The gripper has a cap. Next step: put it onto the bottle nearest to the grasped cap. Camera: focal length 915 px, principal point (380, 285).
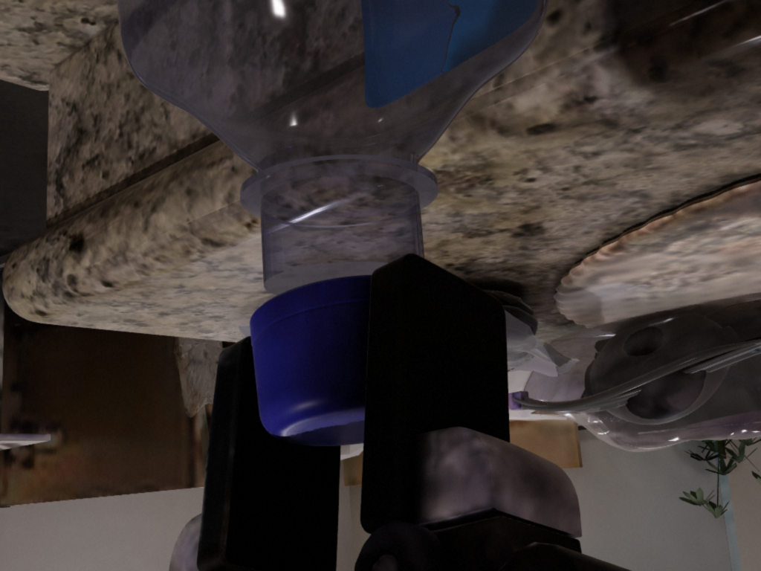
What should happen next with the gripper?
Tilt the cap's tail end 3.6° to the left and 8.2° away from the viewer, pivoting on its leading end. Then guide it straight on.
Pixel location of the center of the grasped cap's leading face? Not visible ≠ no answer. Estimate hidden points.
(348, 312)
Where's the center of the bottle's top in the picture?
(345, 283)
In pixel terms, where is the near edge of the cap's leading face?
(345, 274)
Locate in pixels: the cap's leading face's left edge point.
(250, 324)
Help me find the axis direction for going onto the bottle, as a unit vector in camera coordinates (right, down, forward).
[-0.07, -0.97, 0.23]
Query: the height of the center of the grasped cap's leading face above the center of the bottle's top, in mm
4.9 mm
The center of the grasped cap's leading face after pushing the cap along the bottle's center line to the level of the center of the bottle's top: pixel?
(346, 282)
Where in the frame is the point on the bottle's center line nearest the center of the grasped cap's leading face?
(346, 313)
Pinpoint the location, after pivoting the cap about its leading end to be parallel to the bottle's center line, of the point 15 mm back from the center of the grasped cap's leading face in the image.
(353, 407)
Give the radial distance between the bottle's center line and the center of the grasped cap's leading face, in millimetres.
0.5 mm
